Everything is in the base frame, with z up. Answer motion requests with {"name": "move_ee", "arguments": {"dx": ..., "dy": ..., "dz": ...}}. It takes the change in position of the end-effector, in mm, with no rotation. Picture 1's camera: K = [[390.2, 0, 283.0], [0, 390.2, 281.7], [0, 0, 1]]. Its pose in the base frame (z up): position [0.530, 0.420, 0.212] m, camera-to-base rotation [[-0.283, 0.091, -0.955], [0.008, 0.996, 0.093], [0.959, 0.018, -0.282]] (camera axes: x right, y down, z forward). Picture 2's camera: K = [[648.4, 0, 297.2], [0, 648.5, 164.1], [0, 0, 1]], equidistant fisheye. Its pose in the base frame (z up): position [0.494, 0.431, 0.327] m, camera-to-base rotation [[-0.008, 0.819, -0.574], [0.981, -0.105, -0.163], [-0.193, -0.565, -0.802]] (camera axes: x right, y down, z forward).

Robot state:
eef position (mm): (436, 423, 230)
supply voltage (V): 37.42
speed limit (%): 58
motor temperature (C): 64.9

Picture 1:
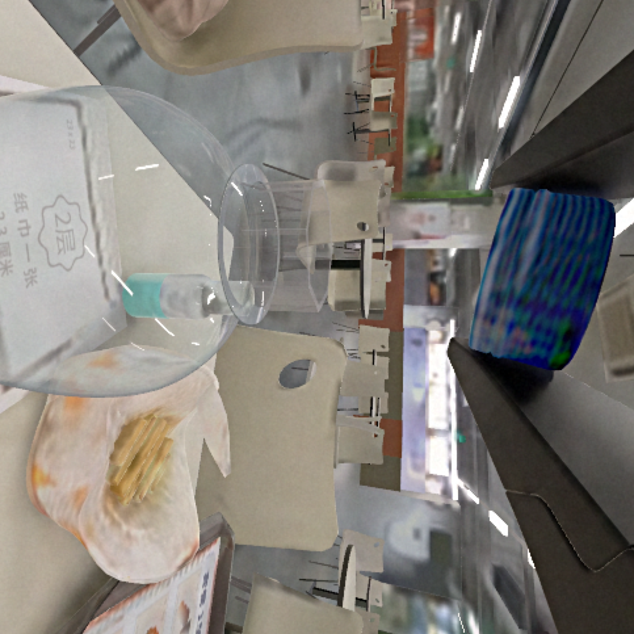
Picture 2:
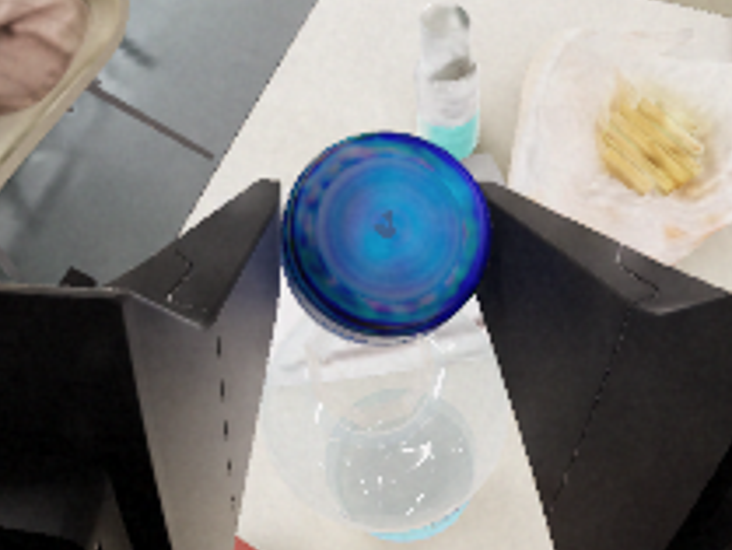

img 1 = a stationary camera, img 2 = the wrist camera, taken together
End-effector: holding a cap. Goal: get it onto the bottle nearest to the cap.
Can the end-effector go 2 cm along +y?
{"name": "move_ee", "arguments": {"dx": 0, "dy": 20, "dz": 0}}

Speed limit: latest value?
58%
